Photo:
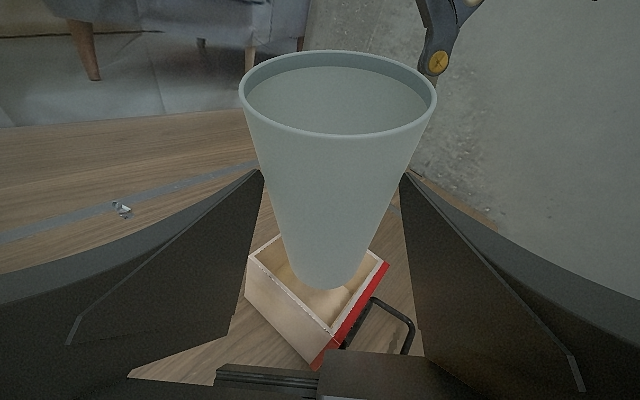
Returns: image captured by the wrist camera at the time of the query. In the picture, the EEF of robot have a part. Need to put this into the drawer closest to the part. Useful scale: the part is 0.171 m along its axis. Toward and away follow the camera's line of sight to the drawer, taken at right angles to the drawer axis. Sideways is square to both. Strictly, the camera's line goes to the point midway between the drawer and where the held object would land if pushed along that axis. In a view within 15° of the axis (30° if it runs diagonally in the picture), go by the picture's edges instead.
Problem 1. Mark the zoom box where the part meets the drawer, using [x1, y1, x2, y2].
[100, 10, 490, 400]
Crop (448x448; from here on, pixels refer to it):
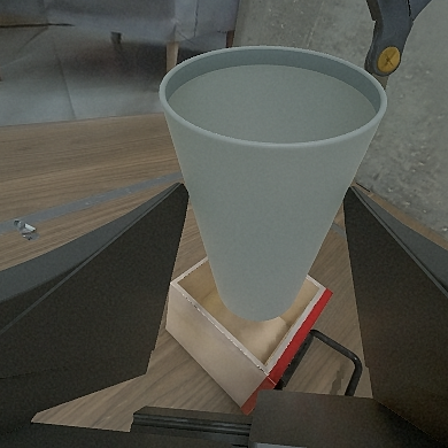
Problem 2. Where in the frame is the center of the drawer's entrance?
[253, 285]
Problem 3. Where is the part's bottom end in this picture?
[257, 281]
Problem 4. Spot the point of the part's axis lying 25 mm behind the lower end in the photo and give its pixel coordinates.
[258, 266]
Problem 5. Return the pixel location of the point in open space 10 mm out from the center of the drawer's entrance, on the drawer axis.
[256, 279]
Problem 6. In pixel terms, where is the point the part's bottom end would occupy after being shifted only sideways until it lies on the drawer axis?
[260, 271]
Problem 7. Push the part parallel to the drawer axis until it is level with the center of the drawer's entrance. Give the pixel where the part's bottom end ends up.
[251, 295]
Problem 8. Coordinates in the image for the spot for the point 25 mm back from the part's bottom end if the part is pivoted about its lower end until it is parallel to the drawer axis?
[266, 264]
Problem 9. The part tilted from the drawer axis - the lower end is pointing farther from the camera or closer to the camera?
farther
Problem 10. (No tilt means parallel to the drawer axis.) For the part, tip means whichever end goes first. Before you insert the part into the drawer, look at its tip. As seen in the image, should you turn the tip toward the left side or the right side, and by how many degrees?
The left side, 10 degrees
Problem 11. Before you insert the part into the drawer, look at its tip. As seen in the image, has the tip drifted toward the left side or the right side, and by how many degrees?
The right side, 10 degrees
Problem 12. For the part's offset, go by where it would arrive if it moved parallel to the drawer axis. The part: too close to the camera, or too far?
Too close
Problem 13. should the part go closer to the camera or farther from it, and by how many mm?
farther from the camera, 10.9 mm
